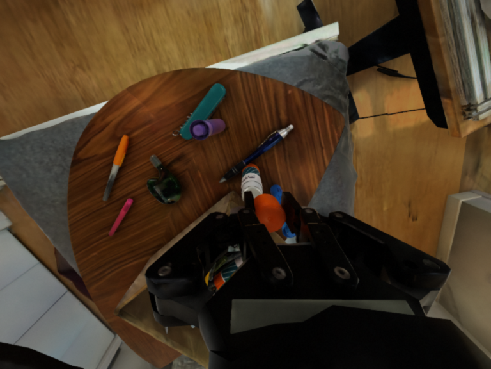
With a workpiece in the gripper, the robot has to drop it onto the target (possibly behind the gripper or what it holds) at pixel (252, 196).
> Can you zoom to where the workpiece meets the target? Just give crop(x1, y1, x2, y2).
crop(210, 140, 310, 240)
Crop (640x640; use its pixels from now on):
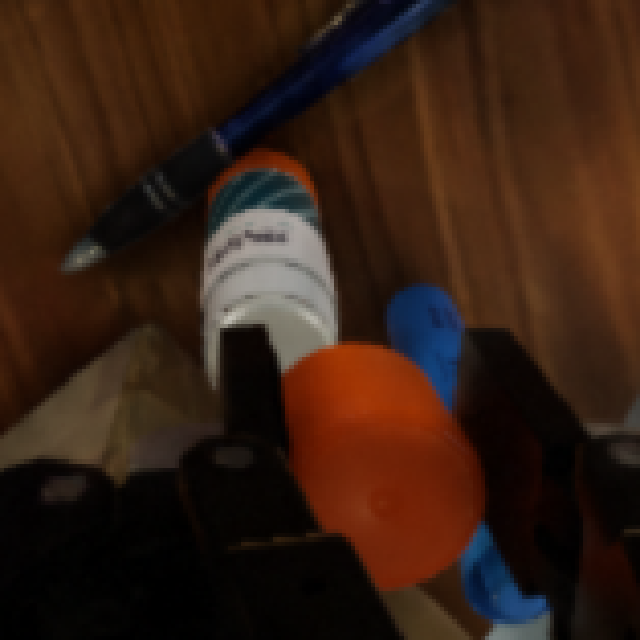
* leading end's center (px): [351, 426]
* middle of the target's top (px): [273, 362]
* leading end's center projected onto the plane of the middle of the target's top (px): [338, 347]

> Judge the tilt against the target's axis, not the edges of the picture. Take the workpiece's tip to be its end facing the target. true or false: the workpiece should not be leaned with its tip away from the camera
true

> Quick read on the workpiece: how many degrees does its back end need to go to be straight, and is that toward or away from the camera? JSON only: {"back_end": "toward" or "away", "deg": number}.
{"back_end": "away", "deg": 4.1}

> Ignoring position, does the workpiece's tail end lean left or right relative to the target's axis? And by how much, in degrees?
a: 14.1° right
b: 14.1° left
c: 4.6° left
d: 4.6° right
d
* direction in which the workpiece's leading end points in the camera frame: [-0.05, -0.28, 0.96]
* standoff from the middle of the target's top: 29 mm
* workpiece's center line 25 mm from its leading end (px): [381, 503]

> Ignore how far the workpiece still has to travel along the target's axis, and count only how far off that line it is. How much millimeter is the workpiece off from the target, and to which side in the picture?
12 mm to the right

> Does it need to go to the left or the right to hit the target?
left

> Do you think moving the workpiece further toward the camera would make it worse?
Yes

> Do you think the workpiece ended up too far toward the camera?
Yes
